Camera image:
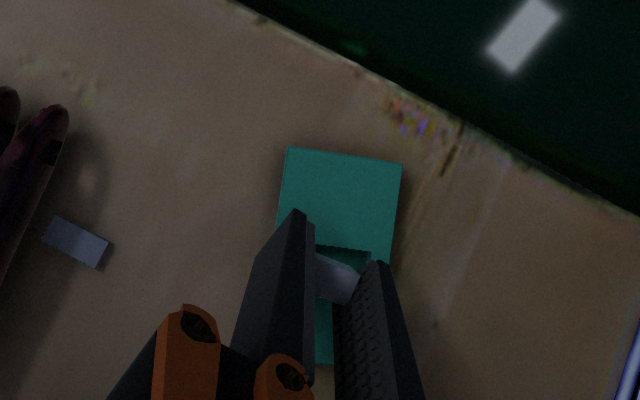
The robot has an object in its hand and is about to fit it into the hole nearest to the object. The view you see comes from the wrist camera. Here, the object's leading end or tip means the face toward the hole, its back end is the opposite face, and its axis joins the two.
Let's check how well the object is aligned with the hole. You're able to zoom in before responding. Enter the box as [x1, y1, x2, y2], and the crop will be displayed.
[190, 150, 430, 390]
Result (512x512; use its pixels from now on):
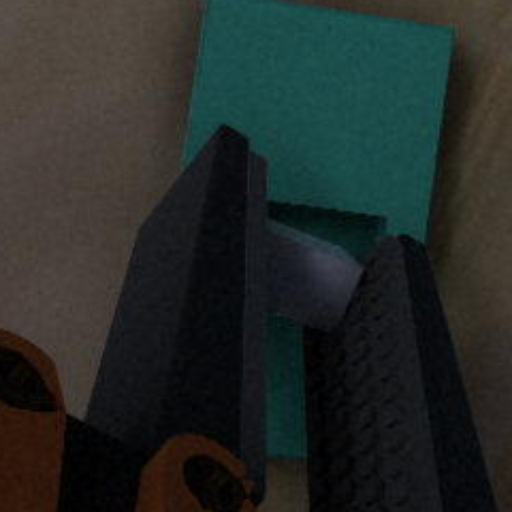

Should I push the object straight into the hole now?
No. Swing the object's back end 8° left and 10° up in the image, pivoting on its leading end. Roll it 15° counterclockwise, as seen from its back end. Shift the object 10.3 mm right. Then push it straight in.

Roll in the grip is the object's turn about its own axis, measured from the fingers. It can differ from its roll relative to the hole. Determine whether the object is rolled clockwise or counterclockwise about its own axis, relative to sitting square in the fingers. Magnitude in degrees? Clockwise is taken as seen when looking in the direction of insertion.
9° counterclockwise

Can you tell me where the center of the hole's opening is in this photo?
(317, 242)

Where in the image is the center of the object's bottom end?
(263, 254)

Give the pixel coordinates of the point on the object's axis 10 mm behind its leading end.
(280, 273)

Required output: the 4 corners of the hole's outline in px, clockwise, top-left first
(256, 198), (387, 217), (378, 285), (246, 268)

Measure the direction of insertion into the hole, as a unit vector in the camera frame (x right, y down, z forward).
[-0.10, 0.02, 0.99]

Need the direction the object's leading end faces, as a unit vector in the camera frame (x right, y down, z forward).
[-0.24, -0.15, 0.96]

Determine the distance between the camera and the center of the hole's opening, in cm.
21.4 cm

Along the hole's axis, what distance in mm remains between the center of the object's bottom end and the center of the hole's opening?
Unclear from nearly end-on: about 4 to 26 mm. A side view would help.

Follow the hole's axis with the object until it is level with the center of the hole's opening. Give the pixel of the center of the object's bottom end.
(251, 243)

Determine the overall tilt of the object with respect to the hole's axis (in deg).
12
